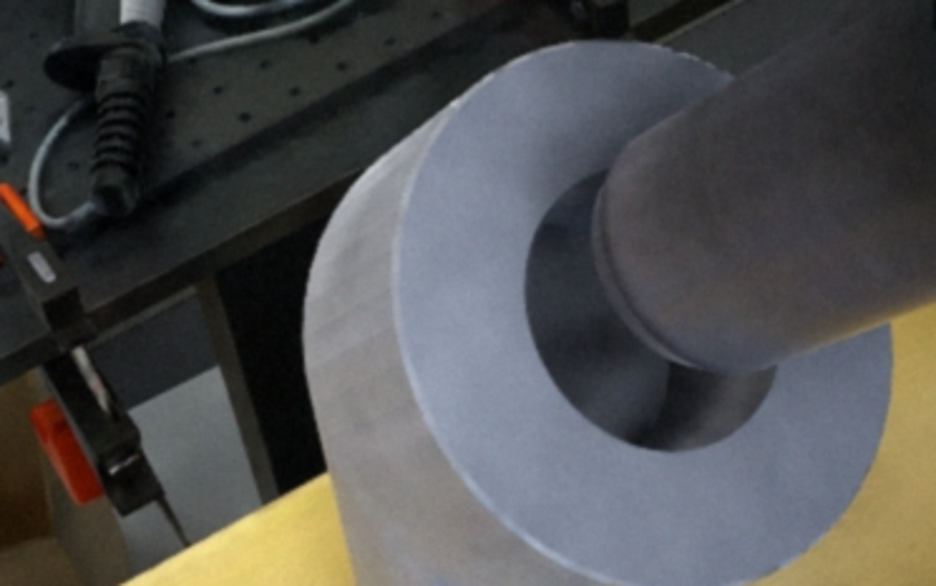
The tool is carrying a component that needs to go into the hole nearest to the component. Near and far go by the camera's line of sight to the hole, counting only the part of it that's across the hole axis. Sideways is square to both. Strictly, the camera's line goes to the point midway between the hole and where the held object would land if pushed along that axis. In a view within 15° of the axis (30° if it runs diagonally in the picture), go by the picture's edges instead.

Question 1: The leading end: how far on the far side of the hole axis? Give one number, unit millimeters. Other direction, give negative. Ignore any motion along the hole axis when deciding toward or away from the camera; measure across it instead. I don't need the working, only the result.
1.4
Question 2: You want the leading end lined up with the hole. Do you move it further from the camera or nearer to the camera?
Nearer
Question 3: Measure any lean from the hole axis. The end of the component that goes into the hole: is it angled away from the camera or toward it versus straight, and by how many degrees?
Toward the camera, 9°
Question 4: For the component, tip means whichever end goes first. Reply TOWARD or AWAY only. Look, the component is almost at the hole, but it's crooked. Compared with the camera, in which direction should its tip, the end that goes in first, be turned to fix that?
AWAY
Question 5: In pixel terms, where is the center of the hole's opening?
(656, 306)
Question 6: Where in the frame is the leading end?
(680, 261)
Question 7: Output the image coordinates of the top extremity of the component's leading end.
(629, 156)
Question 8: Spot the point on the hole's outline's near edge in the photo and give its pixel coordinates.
(539, 357)
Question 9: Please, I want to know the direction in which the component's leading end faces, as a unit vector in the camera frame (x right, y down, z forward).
[-0.41, 0.28, 0.87]
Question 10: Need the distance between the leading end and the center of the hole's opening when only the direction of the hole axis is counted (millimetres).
5.0 mm
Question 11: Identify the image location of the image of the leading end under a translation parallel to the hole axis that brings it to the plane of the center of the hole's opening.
(653, 273)
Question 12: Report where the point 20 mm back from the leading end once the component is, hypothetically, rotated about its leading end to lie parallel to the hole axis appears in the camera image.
(806, 204)
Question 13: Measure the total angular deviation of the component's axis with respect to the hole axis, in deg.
10 degrees
